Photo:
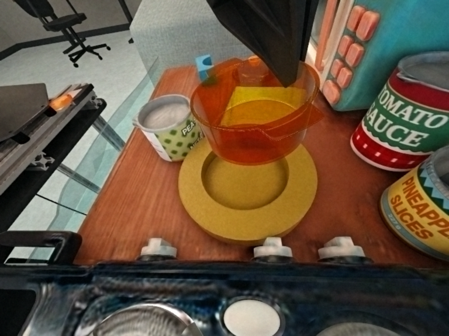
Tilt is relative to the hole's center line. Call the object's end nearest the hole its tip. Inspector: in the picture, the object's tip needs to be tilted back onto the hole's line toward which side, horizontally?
Left

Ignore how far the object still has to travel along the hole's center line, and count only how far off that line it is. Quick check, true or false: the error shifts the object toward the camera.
False

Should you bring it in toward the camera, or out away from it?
In toward the camera

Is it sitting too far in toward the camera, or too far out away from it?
Too far out away from it

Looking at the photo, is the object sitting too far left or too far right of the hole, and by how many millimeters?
Too far right, 11.4 mm
